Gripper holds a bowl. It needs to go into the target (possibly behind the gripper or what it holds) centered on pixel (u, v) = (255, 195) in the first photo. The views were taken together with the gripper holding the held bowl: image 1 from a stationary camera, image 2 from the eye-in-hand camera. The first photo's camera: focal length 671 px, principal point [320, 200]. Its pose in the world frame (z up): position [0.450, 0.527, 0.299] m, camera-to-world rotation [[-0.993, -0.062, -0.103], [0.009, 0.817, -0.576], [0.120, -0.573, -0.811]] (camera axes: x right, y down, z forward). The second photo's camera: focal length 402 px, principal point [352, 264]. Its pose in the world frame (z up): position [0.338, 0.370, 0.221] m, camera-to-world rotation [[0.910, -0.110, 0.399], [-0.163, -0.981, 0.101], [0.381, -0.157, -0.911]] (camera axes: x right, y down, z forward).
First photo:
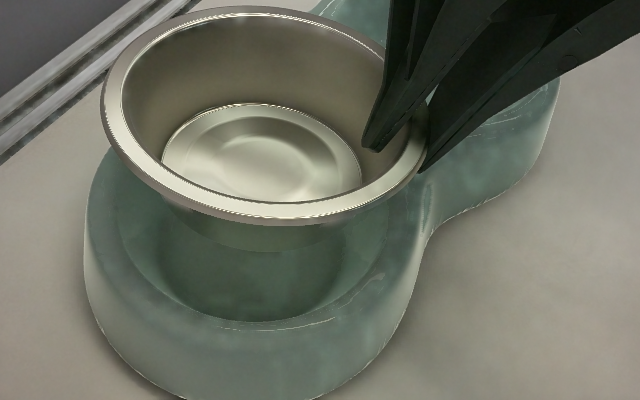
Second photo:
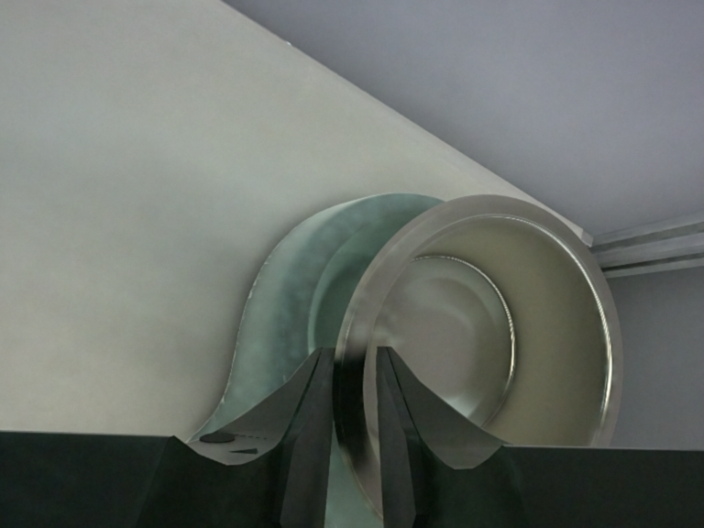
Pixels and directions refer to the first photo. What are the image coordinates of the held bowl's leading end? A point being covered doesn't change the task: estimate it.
[263, 170]
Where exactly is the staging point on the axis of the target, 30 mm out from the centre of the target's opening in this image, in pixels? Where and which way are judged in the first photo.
[258, 153]
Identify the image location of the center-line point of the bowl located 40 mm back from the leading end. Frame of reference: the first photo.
[270, 102]
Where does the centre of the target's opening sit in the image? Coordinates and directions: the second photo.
[429, 334]
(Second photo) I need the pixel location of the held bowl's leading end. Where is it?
[436, 353]
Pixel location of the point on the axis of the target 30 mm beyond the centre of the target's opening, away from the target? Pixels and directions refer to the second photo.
[468, 334]
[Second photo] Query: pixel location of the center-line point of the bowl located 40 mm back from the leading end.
[497, 371]
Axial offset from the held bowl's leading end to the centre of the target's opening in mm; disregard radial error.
7.9 mm
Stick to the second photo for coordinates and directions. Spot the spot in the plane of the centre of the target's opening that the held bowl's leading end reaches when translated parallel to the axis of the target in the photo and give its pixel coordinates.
[427, 352]
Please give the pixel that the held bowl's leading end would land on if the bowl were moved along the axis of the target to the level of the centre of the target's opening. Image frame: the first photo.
[262, 181]
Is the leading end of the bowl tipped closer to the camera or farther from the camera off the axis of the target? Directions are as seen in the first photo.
closer
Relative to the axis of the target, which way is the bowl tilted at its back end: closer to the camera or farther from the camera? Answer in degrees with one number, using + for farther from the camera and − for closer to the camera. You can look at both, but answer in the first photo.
7
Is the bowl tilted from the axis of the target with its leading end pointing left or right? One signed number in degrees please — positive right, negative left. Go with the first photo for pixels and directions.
-1
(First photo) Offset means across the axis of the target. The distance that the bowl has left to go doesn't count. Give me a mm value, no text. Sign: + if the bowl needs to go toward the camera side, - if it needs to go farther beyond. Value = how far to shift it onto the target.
8.3
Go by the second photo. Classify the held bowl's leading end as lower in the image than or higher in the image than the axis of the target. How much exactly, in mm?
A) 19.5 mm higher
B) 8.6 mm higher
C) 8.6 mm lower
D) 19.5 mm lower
C
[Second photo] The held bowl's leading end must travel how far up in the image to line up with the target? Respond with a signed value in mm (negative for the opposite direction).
8.6
